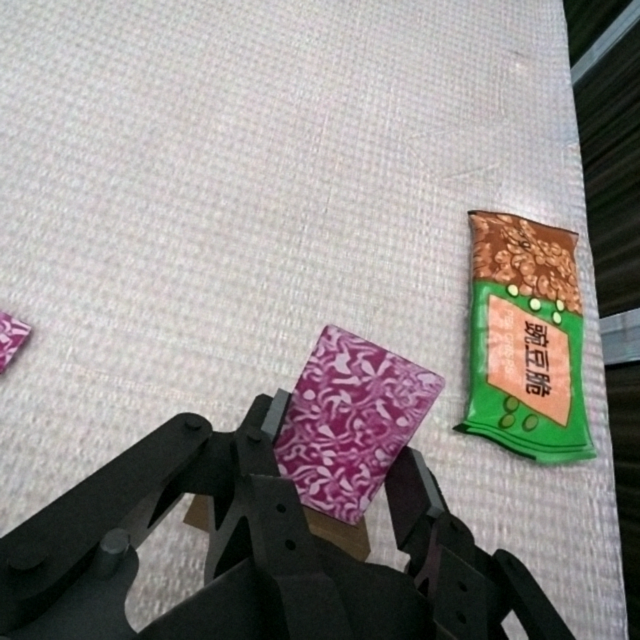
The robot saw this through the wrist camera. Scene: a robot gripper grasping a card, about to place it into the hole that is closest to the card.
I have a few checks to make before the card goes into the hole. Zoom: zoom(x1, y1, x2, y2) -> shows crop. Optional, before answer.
zoom(150, 220, 490, 560)
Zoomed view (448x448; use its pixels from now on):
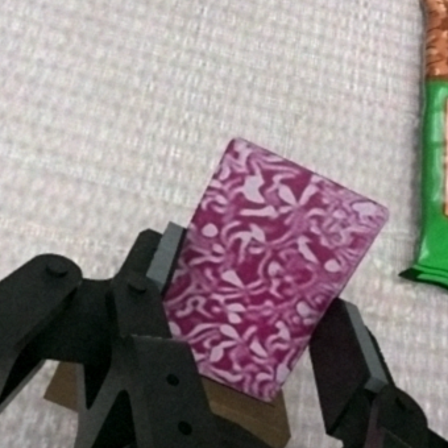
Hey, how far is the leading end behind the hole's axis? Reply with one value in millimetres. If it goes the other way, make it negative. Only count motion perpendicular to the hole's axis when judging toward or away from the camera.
-3
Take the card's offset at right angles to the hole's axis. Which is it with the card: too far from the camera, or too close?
Too close to the camera, 3 mm.
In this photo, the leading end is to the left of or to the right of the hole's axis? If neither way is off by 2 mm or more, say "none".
right
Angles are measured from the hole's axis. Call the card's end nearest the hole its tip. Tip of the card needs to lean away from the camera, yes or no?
No
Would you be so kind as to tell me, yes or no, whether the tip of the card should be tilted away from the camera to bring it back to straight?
No
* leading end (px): [200, 374]
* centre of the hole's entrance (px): [190, 369]
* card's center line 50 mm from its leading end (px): [261, 264]
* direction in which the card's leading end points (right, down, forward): [-0.43, 0.87, 0.24]
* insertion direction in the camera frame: [-0.44, 0.89, 0.15]
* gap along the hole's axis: 3 mm
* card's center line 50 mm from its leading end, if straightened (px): [262, 259]
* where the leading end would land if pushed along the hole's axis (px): [197, 380]
